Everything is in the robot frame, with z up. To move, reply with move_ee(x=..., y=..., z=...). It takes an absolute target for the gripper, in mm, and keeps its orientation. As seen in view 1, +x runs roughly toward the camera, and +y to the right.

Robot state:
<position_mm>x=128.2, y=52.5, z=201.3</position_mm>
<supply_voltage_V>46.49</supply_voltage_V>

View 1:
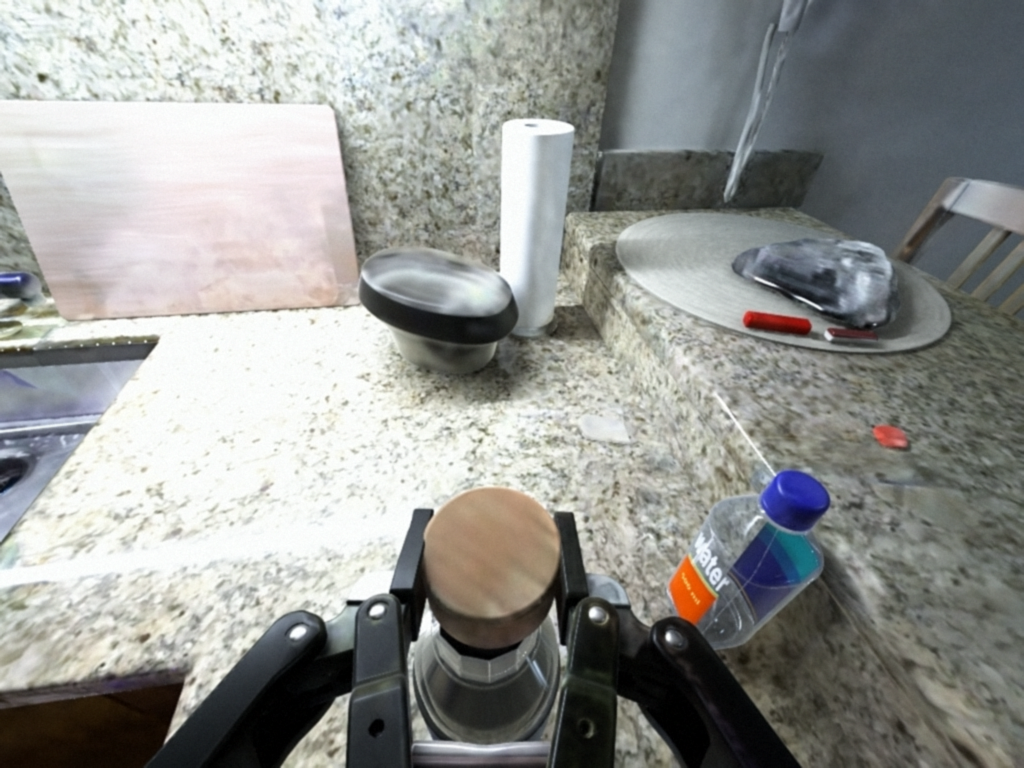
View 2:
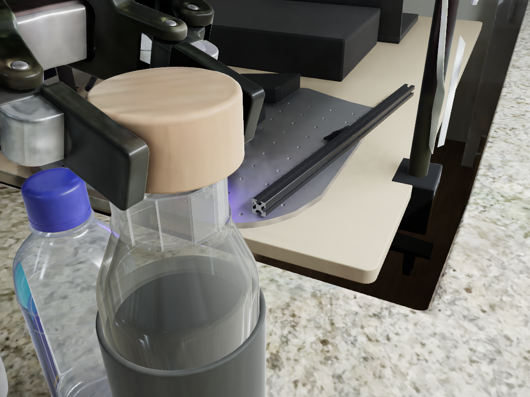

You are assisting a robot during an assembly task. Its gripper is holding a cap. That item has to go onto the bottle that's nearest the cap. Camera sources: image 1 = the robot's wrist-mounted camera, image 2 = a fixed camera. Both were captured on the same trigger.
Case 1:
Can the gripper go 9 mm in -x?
move_ee(x=119.2, y=52.5, z=201.3)
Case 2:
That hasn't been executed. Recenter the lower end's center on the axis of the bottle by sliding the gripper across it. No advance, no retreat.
move_ee(x=133.9, y=50.8, z=201.3)
